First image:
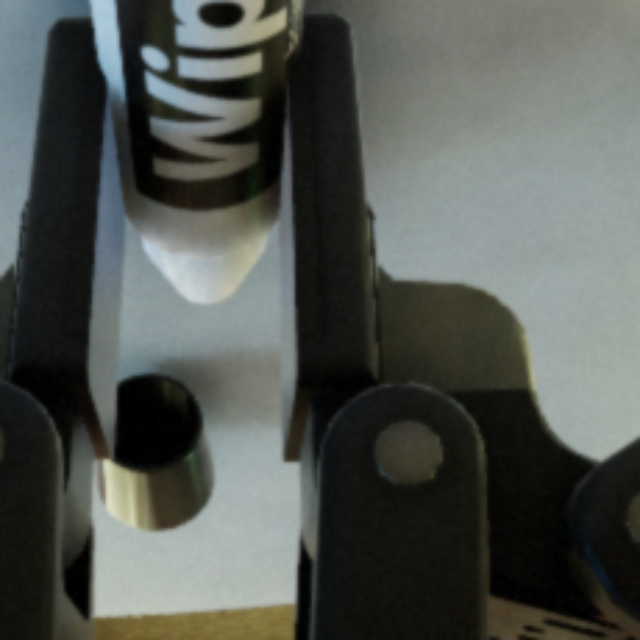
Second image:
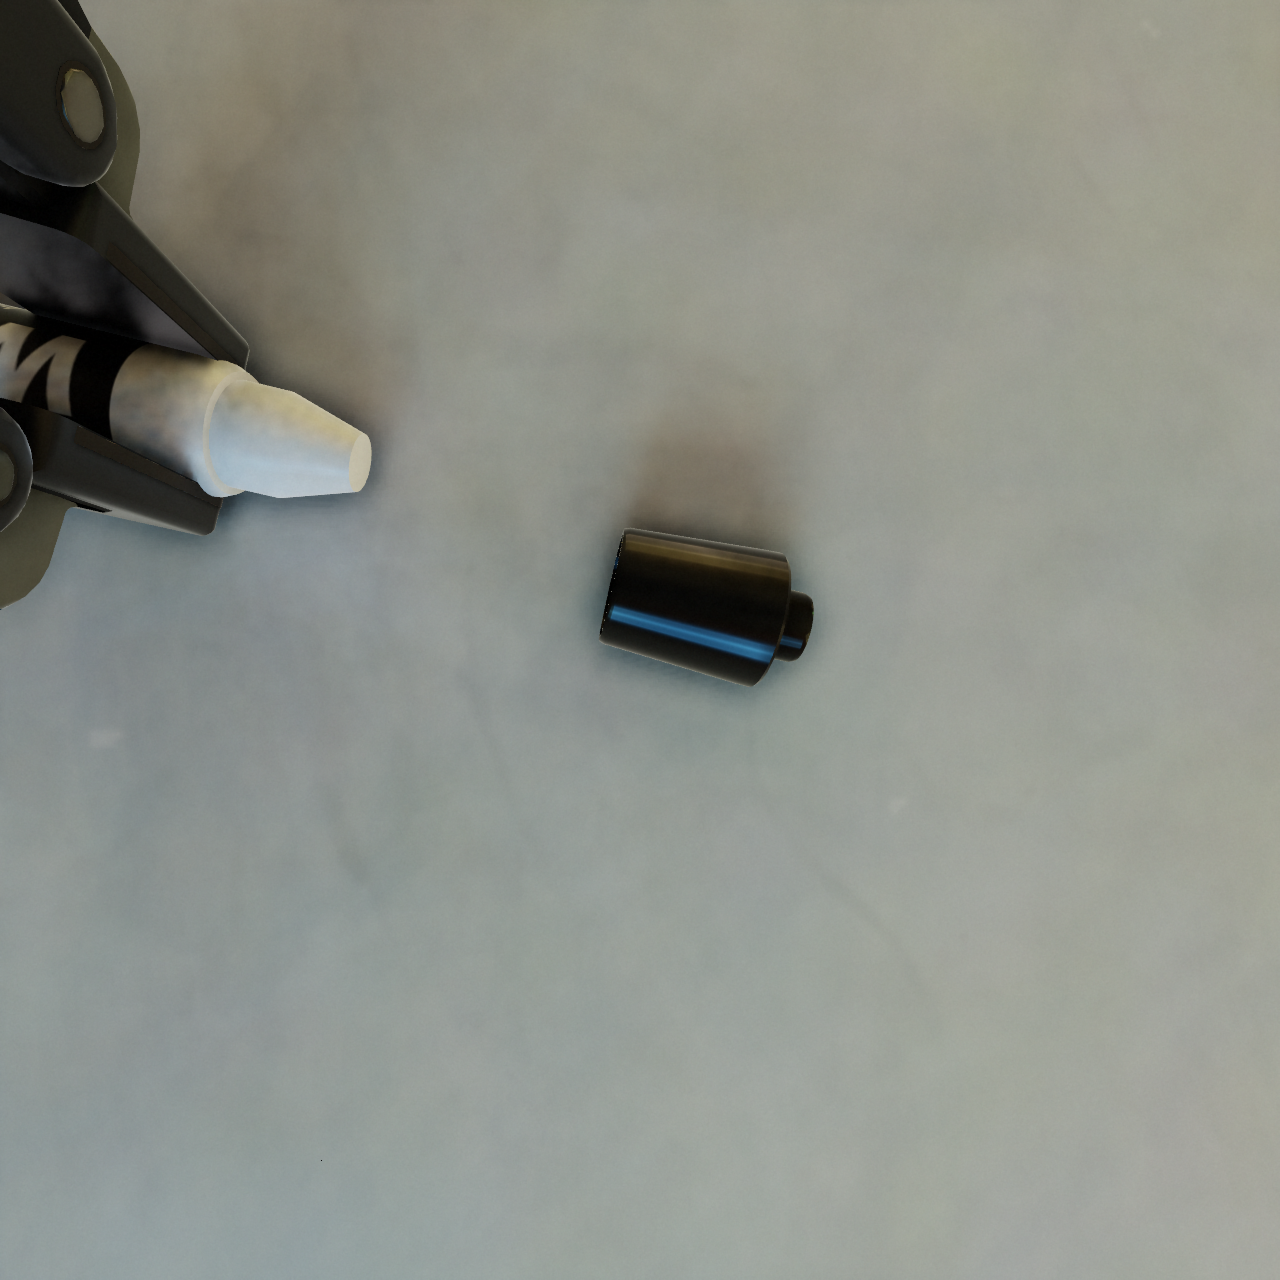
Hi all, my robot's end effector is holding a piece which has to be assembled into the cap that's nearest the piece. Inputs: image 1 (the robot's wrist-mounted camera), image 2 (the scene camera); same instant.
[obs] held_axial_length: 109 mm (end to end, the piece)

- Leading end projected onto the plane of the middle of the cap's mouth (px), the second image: (624, 526)
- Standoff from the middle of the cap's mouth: 3.7 cm
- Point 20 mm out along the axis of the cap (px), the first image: (140, 358)
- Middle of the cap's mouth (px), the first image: (148, 421)
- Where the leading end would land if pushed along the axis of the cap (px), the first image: (208, 409)
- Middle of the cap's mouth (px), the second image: (611, 584)
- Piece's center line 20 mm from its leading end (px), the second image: (211, 427)
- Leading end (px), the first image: (206, 275)
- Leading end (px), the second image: (360, 463)
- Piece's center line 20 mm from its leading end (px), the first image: (203, 174)
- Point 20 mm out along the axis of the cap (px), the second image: (469, 552)
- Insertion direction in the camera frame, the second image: [0.97, 0.22, 0.09]
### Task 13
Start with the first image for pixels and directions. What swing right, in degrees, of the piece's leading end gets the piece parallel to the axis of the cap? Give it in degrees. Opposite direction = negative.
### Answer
0
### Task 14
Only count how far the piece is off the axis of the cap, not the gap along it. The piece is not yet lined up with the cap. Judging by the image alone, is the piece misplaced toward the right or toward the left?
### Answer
Toward the right
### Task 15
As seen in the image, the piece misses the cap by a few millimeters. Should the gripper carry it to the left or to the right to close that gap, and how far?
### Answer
To the left, 9 mm
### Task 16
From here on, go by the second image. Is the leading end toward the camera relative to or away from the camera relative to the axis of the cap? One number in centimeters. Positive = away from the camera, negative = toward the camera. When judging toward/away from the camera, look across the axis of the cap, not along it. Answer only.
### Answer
0.3
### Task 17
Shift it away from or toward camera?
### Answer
Toward
